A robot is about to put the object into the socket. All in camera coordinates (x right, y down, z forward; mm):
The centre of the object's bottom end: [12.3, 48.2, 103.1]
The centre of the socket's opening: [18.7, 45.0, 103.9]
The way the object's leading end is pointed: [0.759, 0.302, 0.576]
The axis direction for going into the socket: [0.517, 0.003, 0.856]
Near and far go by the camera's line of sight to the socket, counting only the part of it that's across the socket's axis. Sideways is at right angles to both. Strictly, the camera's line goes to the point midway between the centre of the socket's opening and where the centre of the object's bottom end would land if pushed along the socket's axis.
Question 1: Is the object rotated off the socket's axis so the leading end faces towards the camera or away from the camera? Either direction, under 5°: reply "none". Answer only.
none
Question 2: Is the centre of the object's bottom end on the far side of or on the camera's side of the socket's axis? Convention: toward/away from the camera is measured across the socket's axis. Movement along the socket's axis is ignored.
far side
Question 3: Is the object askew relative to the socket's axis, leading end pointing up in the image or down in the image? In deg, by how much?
28° down
